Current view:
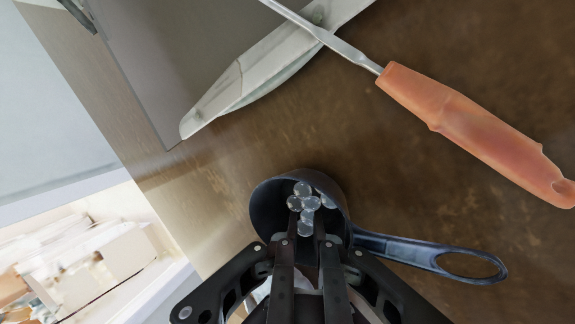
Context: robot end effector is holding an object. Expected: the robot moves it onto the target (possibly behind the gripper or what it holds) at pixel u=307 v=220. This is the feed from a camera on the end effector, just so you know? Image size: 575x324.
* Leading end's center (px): (305, 225)
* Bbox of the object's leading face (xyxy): [295, 217, 314, 232]
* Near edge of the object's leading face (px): (308, 217)
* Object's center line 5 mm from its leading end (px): (305, 228)
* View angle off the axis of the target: 44 degrees
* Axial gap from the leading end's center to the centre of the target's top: 0.0068 m
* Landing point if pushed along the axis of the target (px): (307, 220)
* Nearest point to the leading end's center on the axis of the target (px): (305, 225)

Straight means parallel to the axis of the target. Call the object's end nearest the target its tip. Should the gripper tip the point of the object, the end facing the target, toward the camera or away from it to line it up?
Toward the camera

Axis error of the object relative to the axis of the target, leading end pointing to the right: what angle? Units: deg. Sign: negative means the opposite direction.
-18

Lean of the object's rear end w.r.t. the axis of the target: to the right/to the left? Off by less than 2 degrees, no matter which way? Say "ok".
Right
